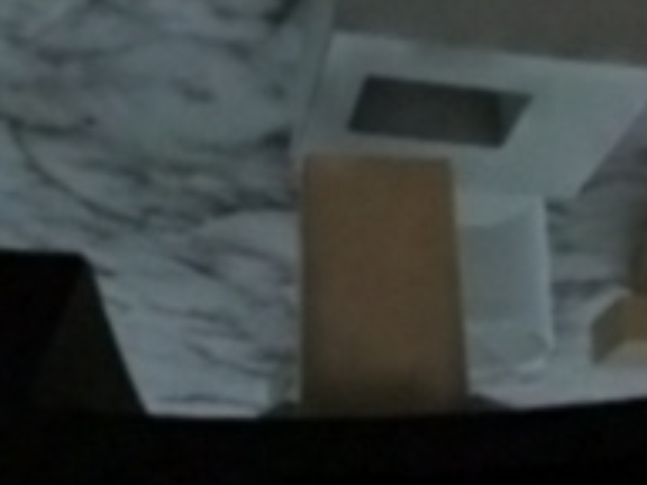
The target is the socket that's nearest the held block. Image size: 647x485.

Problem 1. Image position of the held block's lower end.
(374,176)
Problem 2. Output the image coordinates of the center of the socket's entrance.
(437,114)
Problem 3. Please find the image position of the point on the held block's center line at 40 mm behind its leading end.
(379,393)
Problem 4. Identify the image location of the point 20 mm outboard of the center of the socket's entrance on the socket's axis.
(438,213)
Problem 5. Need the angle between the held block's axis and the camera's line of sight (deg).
60°
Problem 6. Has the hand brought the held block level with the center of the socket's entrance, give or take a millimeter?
no
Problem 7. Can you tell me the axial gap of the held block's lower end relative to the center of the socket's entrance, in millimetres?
13 mm
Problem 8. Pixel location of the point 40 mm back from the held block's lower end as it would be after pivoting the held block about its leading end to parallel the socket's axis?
(365,396)
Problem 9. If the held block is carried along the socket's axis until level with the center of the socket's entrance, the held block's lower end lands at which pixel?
(376,114)
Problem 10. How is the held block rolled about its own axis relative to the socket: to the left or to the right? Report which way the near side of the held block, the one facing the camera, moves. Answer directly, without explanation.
left
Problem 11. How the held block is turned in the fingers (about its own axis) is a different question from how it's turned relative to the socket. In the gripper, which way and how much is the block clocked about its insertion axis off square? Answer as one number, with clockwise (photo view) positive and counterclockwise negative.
7°
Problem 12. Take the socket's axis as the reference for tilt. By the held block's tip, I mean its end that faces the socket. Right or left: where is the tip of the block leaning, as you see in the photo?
left
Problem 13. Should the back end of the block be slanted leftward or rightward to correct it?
It should be slanted leftward.
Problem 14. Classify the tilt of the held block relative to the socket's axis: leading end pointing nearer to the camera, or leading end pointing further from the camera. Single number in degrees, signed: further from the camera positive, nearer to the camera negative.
2
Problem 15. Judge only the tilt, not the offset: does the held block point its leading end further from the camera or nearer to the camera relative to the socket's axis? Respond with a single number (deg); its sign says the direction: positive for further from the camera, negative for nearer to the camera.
2
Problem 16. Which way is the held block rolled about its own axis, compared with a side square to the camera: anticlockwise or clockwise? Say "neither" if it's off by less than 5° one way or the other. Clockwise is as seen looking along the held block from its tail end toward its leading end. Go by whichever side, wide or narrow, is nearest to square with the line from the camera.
clockwise
